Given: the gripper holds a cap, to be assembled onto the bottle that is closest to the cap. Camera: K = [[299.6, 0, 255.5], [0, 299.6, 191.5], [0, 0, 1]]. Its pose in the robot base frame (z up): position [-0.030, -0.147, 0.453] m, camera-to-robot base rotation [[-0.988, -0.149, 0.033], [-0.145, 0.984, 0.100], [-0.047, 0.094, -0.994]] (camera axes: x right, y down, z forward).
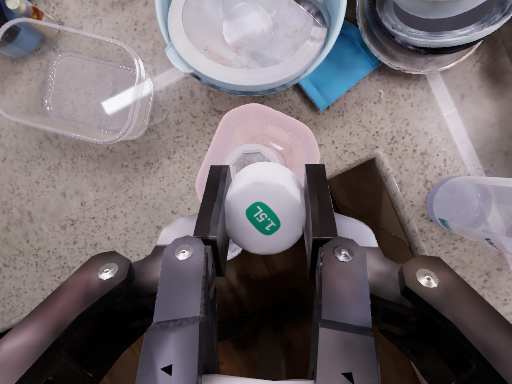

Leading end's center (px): [266, 198]
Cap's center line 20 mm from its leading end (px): [263, 217]
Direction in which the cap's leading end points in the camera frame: [0.07, -0.32, 0.94]
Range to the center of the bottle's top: 15.2 cm
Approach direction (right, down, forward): [0.05, -0.09, 0.99]
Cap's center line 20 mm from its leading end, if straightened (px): [265, 204]
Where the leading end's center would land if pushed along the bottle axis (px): [266, 191]
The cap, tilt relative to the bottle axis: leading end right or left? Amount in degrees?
Right, 1 degree
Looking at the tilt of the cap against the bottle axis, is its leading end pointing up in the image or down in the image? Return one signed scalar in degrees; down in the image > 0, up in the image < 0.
-13
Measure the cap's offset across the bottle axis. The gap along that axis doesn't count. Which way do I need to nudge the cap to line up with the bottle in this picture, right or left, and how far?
Left, 7.2 mm
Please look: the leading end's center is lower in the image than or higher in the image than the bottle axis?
Lower
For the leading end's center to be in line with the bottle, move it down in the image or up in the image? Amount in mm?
Up, 9.4 mm
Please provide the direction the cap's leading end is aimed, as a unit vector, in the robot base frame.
[0.01, -0.23, -0.97]
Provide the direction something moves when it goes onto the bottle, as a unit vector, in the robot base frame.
[0.00, 0.00, -1.00]
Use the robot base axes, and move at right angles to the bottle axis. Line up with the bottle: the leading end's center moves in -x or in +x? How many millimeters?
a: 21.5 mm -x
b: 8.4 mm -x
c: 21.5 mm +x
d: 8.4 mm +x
d
